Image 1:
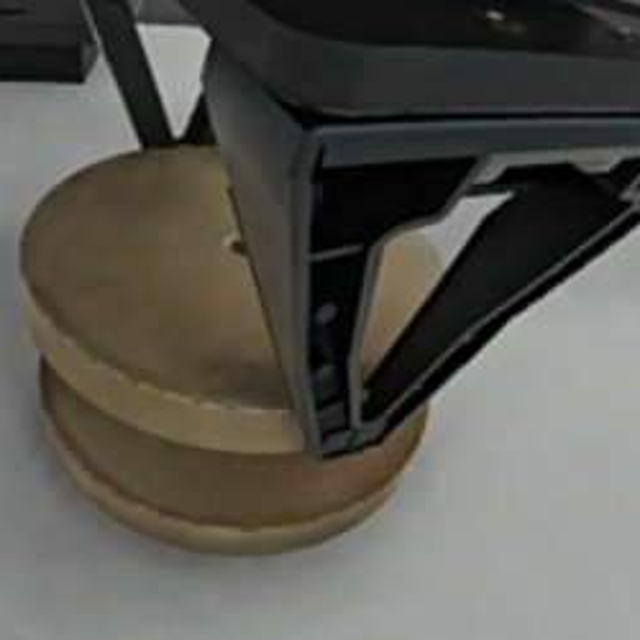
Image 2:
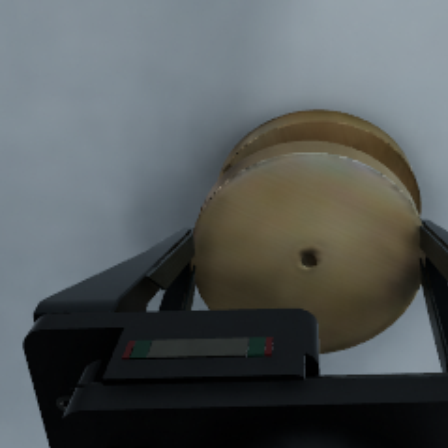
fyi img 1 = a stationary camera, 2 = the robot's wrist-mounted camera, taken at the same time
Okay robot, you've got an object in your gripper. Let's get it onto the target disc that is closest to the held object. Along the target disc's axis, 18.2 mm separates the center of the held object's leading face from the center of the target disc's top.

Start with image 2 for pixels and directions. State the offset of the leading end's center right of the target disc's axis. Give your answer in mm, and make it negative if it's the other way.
-3.9
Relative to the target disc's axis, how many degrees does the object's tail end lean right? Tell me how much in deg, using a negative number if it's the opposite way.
-0.1
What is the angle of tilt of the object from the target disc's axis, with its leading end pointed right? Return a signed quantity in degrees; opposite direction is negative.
0.1
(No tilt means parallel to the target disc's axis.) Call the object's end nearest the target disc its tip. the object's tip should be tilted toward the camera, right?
yes
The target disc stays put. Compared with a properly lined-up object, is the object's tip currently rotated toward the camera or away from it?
The tip is rotated 4.1° away from the camera.
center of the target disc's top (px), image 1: [237, 358]
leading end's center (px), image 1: [235, 287]
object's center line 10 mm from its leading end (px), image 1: [241, 250]
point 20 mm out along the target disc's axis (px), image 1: [245, 291]
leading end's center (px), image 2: [308, 244]
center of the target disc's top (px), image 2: [317, 215]
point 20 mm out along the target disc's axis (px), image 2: [318, 245]
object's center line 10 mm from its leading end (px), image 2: [309, 259]
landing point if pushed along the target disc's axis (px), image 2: [308, 217]
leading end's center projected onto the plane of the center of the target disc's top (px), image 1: [229, 347]
